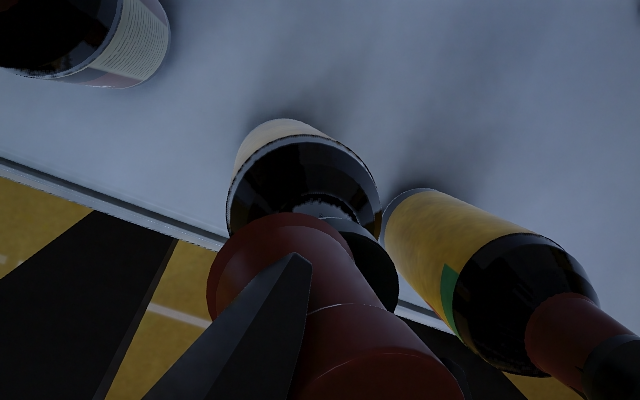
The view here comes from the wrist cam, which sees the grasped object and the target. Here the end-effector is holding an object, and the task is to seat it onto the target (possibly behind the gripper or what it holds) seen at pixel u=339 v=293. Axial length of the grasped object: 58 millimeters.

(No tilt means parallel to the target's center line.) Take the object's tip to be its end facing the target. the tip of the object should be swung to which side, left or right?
right
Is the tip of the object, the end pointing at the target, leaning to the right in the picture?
No
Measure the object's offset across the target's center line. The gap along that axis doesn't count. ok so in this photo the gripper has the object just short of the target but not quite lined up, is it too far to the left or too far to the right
too far to the left
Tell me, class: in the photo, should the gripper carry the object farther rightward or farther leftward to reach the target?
It should carry it farther rightward.
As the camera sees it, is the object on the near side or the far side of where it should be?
the near side
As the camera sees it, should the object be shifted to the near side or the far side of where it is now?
the far side
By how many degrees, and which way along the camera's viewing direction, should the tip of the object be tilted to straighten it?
6° away from the camera
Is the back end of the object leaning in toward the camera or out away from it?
away
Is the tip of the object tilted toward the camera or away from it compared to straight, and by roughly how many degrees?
Toward the camera, 6°
